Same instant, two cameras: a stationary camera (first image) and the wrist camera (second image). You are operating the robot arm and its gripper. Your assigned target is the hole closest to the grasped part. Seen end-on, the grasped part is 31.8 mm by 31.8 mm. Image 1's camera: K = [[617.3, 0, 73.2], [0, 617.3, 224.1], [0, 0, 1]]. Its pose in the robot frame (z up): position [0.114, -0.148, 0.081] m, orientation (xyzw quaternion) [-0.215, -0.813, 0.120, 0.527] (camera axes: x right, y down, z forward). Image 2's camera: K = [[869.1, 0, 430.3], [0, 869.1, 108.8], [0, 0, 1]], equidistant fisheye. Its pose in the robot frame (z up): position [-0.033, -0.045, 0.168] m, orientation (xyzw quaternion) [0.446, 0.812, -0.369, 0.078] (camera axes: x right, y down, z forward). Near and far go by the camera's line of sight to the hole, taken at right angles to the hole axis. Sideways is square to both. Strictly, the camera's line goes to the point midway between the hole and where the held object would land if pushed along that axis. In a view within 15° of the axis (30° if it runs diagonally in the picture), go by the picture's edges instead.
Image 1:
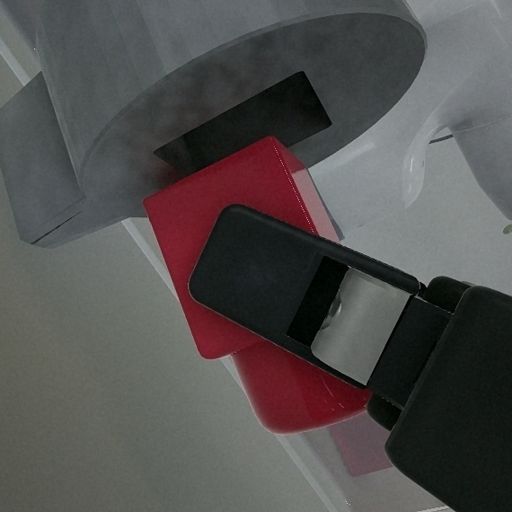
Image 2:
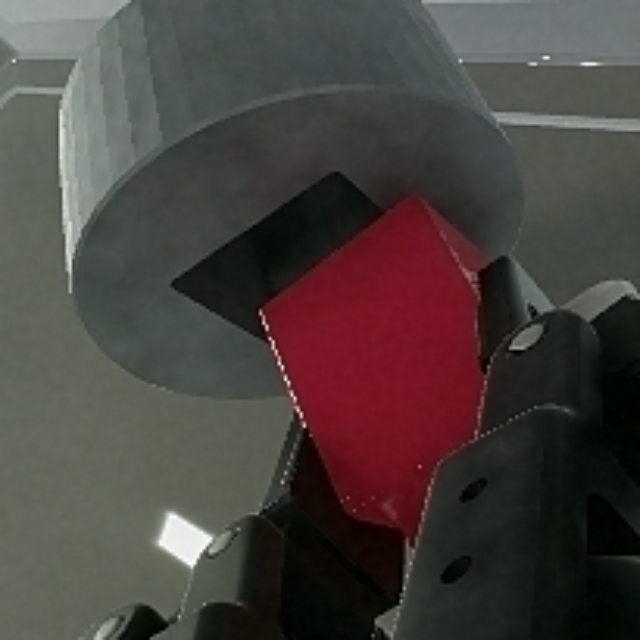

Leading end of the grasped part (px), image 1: (225, 181)
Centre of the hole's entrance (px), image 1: (246, 137)
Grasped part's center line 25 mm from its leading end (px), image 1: (267, 279)
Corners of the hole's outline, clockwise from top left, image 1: (151, 152), (302, 69), (333, 125), (205, 188)
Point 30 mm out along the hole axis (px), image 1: (302, 260)
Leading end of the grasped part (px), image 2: (385, 289)
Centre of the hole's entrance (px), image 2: (309, 273)
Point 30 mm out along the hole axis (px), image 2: (364, 430)
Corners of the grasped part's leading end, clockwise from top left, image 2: (255, 311), (413, 190), (500, 268), (362, 368)
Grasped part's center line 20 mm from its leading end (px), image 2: (434, 384)
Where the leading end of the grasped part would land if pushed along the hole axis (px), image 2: (377, 271)
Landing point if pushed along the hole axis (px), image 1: (219, 166)

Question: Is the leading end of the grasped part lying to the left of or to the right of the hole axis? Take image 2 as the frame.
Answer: Right

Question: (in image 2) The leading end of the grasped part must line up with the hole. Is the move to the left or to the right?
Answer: Left

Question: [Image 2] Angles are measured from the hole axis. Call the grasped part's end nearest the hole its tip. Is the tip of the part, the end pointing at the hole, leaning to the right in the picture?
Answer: No

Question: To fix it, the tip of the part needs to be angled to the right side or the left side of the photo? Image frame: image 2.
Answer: It needs to be angled to the right side.

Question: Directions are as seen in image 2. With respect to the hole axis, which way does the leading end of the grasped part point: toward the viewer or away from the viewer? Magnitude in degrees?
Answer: Away, 1°

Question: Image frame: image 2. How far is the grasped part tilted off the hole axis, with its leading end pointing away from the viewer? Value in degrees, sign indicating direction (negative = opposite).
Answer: 1

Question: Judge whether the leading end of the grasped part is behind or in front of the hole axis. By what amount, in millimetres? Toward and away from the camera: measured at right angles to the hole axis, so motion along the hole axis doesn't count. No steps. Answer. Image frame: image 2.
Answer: Behind, 6.0 mm

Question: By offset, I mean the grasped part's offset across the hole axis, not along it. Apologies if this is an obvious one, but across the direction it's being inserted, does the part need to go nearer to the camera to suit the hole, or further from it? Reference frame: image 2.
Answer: nearer

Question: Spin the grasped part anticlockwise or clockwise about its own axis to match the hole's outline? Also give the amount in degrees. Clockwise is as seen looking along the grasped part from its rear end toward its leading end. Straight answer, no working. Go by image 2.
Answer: Clockwise, 1°

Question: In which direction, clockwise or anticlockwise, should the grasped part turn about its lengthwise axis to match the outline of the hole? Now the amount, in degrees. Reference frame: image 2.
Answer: Clockwise, 1°

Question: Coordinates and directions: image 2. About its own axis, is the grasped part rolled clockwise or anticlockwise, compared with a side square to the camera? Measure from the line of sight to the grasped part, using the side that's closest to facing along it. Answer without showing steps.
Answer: Anticlockwise

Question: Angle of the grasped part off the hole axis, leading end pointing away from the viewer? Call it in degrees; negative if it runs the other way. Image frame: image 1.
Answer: -4

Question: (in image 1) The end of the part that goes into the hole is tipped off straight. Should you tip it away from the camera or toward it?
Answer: away
